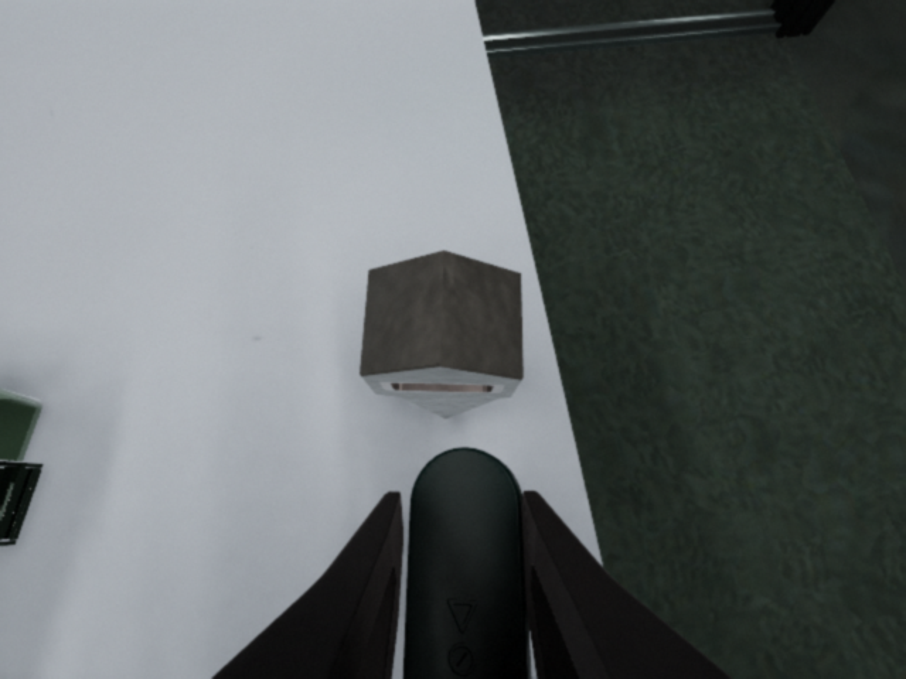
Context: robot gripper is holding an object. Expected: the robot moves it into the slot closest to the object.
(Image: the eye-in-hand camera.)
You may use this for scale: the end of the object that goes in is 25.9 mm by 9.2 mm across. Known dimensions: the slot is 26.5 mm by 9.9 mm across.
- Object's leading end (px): (467,449)
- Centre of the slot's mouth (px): (442,387)
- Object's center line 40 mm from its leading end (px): (466,639)
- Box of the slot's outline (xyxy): [389, 382, 494, 392]
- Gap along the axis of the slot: 16.1 mm
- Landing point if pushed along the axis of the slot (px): (468,384)
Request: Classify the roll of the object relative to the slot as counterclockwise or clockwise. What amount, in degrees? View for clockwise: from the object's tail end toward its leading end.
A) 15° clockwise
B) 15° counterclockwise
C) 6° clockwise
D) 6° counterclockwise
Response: B
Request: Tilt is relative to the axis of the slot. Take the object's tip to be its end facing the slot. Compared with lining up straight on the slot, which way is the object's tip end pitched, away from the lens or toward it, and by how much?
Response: Away from the lens, 2°
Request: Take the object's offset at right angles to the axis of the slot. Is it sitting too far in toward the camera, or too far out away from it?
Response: Too far in toward the camera
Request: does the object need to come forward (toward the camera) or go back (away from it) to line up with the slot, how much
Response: back, 5.3 mm
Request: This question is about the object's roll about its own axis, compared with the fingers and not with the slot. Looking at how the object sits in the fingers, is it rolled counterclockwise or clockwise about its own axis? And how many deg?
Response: Counterclockwise, 15°
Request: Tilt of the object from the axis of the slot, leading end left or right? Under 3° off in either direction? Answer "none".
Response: none
